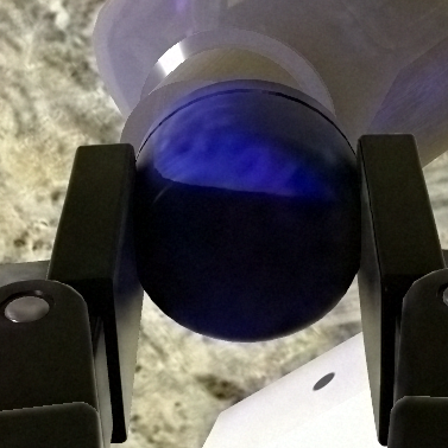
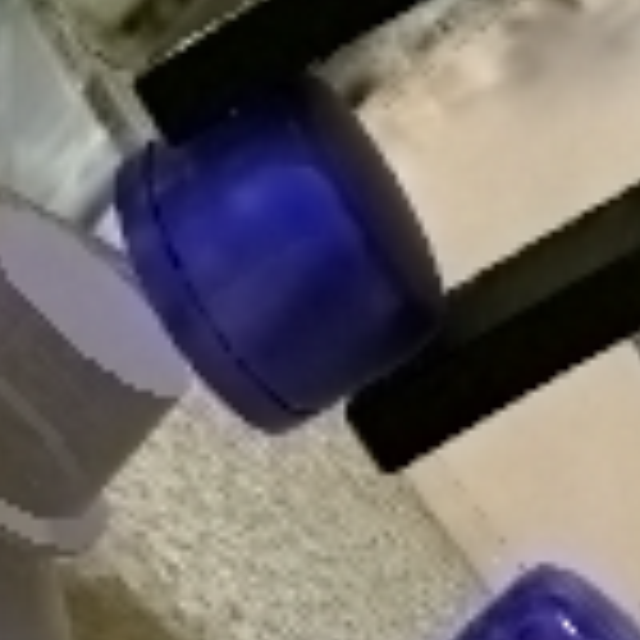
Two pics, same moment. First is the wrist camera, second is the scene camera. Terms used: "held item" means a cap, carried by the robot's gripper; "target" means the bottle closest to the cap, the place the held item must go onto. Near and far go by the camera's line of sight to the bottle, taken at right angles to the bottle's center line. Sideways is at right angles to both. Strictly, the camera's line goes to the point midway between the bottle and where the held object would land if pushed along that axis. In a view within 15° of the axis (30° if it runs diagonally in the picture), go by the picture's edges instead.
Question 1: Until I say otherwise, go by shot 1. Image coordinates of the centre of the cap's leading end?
(245, 181)
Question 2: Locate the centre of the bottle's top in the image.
(203, 165)
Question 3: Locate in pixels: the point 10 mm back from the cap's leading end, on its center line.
(245, 218)
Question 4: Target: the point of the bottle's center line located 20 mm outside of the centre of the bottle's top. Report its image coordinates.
(160, 221)
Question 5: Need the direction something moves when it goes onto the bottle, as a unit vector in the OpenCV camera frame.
[0.33, -0.41, 0.85]
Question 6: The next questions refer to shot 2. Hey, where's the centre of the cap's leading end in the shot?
(208, 294)
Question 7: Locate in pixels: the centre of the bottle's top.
(90, 299)
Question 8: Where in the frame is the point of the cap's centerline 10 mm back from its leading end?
(295, 239)
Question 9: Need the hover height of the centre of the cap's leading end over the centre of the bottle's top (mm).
8
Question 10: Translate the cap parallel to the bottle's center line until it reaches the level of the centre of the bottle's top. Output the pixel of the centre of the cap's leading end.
(156, 352)
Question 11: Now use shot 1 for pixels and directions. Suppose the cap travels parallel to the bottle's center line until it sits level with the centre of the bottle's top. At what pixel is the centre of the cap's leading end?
(259, 161)
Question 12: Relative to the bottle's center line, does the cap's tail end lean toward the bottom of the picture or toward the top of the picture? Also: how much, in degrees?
5° down
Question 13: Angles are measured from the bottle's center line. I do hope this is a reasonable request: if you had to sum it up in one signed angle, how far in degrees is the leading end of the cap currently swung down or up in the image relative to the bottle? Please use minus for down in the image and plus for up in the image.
+5°
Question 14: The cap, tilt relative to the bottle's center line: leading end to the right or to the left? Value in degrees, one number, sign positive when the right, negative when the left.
-14
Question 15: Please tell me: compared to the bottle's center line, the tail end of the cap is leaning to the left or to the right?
Right
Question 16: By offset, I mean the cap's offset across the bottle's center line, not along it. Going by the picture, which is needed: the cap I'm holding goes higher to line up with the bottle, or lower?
lower
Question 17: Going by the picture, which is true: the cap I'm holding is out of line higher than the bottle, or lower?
higher
